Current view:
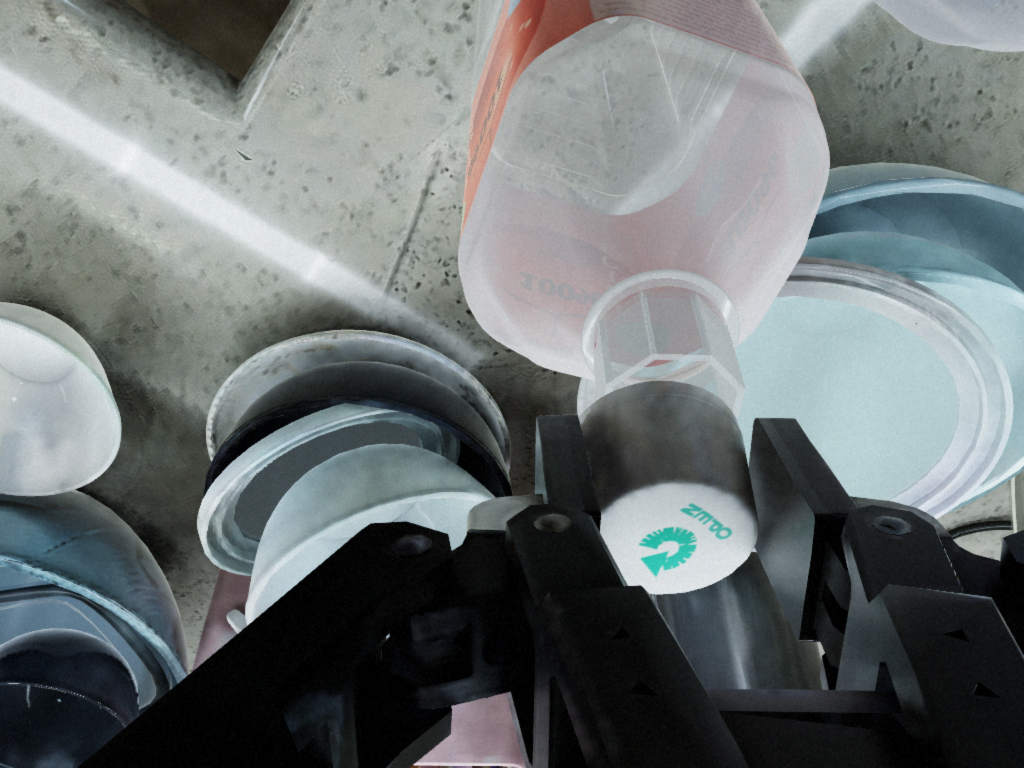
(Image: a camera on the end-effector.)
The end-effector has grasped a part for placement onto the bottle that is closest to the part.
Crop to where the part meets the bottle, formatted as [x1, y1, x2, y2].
[530, 250, 880, 600]
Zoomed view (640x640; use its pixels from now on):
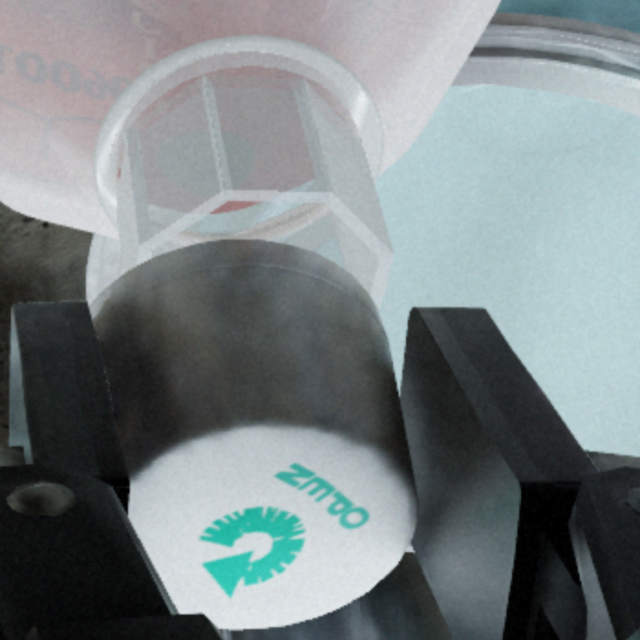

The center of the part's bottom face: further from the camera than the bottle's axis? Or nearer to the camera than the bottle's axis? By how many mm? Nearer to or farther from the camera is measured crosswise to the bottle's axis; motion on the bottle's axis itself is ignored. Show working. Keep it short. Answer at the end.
Leading end at (224, 359), bottle at (259, 290)
Gap along the axis ≈ 5.6 mm
Pushed straight on, it lands at (218, 323)
Its miss has a component of 25.7 px further from the camera
Scale that way ≈ 7.06 px/mm
Offset = 25.7 / 7.06 = 3.6 mm
Final answer: 3.6 mm further
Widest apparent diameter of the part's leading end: 321 px
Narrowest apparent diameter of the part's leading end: 230 px
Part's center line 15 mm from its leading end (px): (241, 467)
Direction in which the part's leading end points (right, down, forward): [0.00, -0.64, 0.77]
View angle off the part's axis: 44°
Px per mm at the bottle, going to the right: 9.8
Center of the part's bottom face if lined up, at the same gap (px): (266, 326)
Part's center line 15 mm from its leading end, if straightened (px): (241, 467)
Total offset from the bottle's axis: 6.0 mm
